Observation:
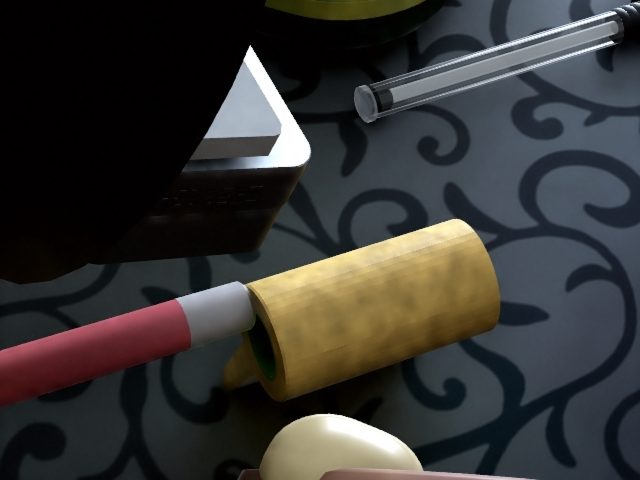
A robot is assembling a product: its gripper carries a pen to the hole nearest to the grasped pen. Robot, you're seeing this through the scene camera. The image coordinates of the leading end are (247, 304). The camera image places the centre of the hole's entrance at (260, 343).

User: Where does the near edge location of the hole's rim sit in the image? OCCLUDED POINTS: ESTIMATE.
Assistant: (270, 341)
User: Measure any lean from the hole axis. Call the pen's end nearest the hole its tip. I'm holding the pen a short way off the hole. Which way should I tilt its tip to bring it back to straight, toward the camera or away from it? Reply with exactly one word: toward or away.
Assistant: toward
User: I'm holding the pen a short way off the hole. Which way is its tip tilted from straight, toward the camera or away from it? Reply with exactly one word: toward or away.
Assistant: away
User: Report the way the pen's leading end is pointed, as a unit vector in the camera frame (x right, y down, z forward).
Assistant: [0.90, -0.26, 0.35]
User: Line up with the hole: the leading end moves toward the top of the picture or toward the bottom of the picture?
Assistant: down
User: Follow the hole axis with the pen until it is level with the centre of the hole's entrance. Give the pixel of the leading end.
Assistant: (248, 303)
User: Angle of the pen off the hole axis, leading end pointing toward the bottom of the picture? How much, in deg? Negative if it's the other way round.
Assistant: 1
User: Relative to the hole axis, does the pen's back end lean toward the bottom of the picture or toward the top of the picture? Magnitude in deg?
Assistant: up, 1 degree
